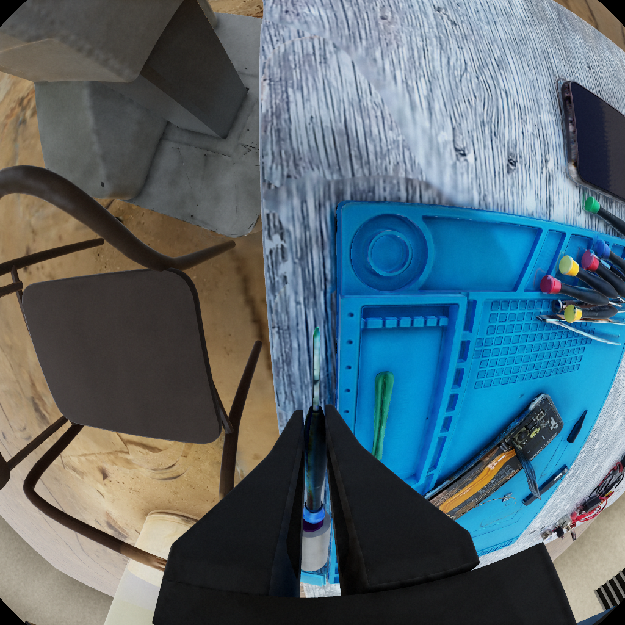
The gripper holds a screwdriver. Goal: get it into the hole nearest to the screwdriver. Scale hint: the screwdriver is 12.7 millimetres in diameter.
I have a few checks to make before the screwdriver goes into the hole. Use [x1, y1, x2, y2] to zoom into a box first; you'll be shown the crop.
[260, 440, 360, 540]
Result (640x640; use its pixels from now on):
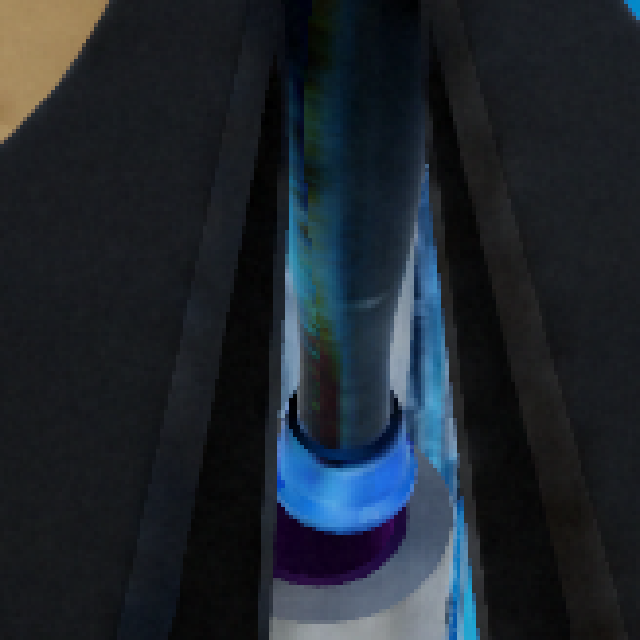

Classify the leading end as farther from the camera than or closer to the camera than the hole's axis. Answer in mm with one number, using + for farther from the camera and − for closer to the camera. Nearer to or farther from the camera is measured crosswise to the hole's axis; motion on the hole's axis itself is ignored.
-0.2

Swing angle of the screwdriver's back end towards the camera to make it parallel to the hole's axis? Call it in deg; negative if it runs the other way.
-5

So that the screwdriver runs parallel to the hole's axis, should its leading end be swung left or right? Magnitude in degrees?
0 deg

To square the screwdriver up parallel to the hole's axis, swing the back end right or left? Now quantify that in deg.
0 deg

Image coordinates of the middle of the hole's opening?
(318, 515)

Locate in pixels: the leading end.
(342, 476)

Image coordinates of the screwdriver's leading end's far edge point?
(342, 417)

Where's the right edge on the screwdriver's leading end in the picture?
(415, 476)

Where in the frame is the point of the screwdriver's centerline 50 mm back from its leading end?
(349, 160)

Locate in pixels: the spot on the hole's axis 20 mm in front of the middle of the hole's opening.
(318, 402)

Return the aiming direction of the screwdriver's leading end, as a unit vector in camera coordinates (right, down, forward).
[-0.01, 0.92, 0.39]

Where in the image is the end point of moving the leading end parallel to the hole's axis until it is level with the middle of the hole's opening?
(342, 516)
